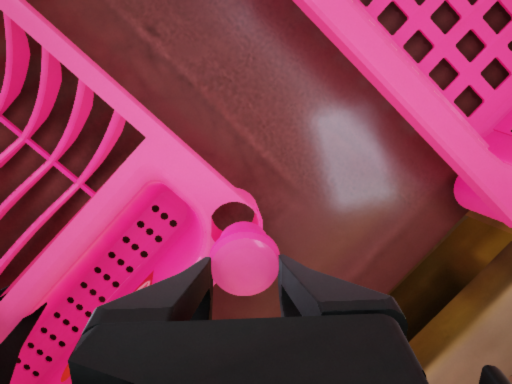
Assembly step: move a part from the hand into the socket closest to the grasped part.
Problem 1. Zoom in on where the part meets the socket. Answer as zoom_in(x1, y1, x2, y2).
zoom_in(180, 170, 300, 290)
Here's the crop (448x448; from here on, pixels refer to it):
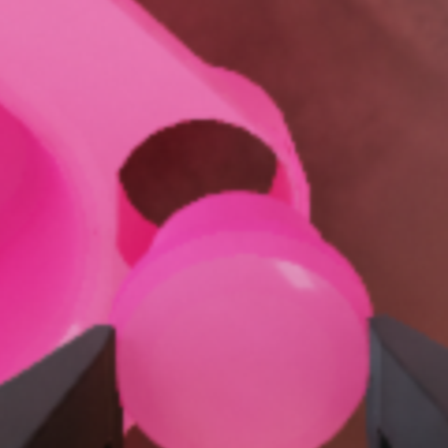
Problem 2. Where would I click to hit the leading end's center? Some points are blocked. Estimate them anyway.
[237, 274]
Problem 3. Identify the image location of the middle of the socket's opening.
[201, 209]
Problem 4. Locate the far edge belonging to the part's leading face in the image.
[245, 353]
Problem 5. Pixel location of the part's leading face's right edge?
[329, 265]
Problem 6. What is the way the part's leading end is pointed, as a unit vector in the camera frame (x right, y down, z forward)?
[-0.06, -0.38, 0.92]
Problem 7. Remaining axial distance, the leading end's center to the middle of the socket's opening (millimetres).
Unclear from nearly end-on: probably 9 to 31 mm. A side view would settle it.
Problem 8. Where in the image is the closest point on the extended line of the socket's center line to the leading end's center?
[203, 241]
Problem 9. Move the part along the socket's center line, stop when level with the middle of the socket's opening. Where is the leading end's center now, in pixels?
[232, 240]
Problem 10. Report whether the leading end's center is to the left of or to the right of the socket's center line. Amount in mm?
Right, 3.5 mm
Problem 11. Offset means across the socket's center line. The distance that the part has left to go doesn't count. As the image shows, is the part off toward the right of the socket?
Yes
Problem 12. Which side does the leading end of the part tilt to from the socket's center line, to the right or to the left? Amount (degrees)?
Right, 2 degrees
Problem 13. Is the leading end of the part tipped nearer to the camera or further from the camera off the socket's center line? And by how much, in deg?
Nearer, 12 degrees
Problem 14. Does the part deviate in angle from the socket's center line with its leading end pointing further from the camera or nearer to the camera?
Nearer
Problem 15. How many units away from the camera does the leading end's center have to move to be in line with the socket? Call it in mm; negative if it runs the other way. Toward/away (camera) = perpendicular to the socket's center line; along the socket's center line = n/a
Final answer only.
-4.5
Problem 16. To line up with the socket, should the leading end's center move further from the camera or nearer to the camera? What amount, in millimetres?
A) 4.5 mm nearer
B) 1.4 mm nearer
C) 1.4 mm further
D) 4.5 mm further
A
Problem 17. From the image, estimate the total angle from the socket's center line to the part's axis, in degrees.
12 degrees
